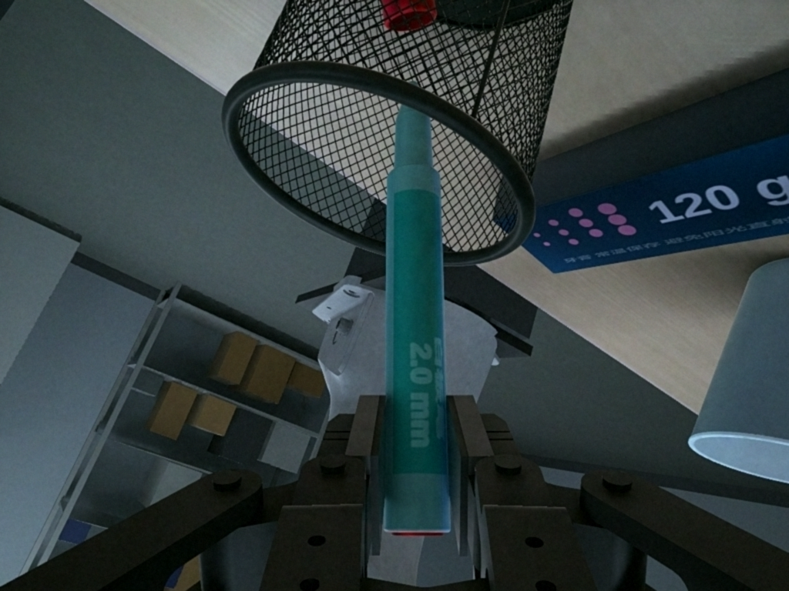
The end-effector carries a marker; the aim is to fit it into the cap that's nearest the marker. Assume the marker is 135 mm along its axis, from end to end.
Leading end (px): [412, 83]
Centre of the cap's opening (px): [410, 21]
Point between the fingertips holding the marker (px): [416, 442]
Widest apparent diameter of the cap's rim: 45 px
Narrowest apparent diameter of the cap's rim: 17 px
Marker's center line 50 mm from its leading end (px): [414, 221]
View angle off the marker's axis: 50 degrees
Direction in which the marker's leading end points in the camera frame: [0.00, -0.93, 0.36]
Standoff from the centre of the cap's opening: 17.1 mm
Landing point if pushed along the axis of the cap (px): [403, 29]
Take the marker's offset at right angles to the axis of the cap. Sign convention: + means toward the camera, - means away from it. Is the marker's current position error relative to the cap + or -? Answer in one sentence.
The error is -.
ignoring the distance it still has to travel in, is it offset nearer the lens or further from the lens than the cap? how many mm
further from the lens, 5.4 mm
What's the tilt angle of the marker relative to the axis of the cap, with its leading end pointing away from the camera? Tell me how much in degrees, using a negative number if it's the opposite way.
25
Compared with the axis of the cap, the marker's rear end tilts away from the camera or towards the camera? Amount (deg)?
Towards, 25 degrees
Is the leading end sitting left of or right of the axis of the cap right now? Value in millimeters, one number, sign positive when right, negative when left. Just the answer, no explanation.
-2.8
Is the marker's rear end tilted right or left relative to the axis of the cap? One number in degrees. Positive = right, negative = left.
-7
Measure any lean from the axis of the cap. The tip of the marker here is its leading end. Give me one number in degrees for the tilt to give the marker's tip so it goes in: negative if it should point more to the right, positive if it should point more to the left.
+7°
